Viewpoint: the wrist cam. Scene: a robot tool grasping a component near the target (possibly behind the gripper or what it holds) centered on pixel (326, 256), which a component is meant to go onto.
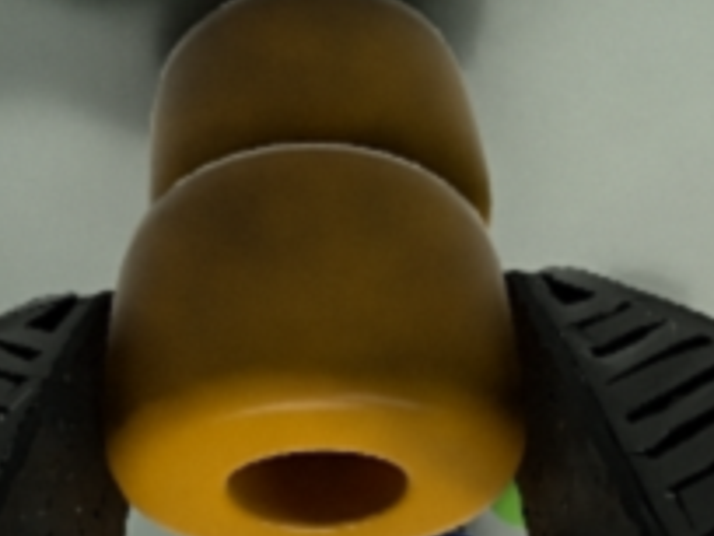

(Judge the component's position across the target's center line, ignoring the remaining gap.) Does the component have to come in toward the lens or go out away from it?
out
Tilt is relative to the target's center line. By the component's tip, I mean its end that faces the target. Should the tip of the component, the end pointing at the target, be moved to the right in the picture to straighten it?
No
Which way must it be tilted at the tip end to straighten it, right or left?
left
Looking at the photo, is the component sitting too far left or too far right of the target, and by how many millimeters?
Too far left, 1.3 mm
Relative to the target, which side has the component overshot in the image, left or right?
Left
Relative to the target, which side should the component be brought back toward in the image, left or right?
Right
